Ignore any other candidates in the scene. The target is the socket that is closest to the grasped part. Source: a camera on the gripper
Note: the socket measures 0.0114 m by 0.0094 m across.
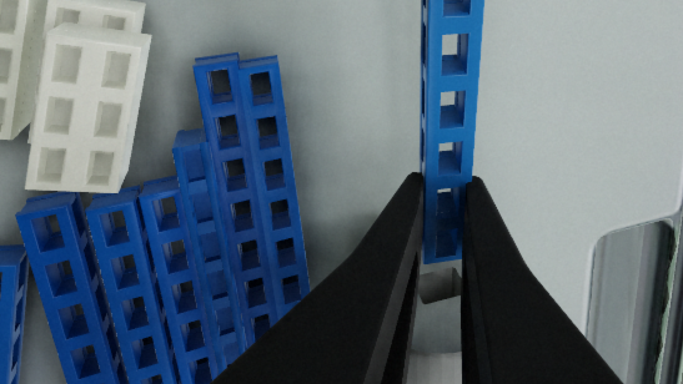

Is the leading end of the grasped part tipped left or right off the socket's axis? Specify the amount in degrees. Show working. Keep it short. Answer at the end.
Leading end at x=442, y=247
50 mm back along its center line: x=449, y=56
If it were straight, that would be at x=447, y=34
The difference has a component of 2.2 px right
At about 5.16 px/mm, that's 2.2 / 5.16 = 0.4 mm
Its back end leans asin(0.4 / 50) = 0° that way
Final answer: 0°
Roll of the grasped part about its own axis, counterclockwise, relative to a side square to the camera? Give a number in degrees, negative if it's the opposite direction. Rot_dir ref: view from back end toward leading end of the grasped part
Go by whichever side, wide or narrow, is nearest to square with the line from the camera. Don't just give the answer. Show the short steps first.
Across its leading end, its midline runs from x=420, y=250 to x=463, y=245
Square to the camera, that would run from x=420, y=246 to x=463, y=249
So it's rolled about 13° counterclockwise
Final answer: 13
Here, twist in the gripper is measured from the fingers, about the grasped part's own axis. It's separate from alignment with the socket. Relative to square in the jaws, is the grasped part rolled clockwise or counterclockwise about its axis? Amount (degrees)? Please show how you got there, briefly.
Across its leading end, its midline runs from x=420, y=250 to x=463, y=245
Square in the fingers, that would run from x=420, y=246 to x=463, y=249
So it's rolled about 14° counterclockwise
Final answer: 14° counterclockwise
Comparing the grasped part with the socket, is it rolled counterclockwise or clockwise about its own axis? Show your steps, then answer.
Across its leading end, its midline runs from x=420, y=250 to x=463, y=245
Matched to the socket, that would run from x=421, y=253 to x=462, y=242
So it's rolled about 9° clockwise
Final answer: clockwise
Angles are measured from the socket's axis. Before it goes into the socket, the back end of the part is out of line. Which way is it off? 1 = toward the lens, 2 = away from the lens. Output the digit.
1
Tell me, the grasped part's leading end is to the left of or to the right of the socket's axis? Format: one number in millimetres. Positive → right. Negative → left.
0.3
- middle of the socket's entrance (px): x=439, y=284
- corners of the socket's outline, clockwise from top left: x=411, y=276, x=454, y=266, x=469, y=292, x=423, y=305
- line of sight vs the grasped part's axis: 40°
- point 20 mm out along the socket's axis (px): x=441, y=210
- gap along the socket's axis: 12.4 mm
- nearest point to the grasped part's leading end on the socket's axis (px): x=440, y=239
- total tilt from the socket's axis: 13°
